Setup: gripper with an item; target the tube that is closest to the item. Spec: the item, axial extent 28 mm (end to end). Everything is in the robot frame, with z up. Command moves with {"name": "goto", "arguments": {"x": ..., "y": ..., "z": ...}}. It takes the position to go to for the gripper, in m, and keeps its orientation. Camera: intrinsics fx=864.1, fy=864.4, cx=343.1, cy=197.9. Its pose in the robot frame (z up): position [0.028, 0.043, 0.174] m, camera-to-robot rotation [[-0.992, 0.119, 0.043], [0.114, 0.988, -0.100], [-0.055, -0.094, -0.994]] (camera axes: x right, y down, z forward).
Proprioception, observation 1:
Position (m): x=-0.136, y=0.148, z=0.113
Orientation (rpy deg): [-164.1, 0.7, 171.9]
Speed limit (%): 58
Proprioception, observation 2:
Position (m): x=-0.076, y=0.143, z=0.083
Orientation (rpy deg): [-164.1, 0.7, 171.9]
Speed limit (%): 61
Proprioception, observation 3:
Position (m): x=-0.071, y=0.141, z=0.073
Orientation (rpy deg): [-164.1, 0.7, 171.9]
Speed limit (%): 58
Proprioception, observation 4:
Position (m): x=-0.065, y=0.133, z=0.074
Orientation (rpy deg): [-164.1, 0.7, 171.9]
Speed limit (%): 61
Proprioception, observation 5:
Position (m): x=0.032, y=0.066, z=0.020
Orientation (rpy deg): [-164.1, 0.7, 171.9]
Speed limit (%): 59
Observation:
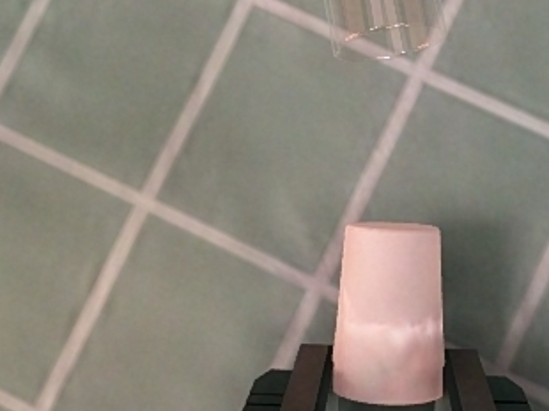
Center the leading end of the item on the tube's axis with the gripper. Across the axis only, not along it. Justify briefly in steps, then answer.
Now at x=0.032, y=0.066, z=0.020
Move by x=-0.005, y=0.000, z=0.000
x: 0.032 - 0.005 = 0.027
y: 0.066 + 0.000 = 0.066
z: 0.020 + 0.000 = 0.020
Answer: {"name": "goto", "arguments": {"x": 0.027, "y": 0.066, "z": 0.020}}
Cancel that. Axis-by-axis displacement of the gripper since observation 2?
x=0.108, y=-0.077, z=-0.063
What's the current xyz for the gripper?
x=0.032, y=0.066, z=0.020
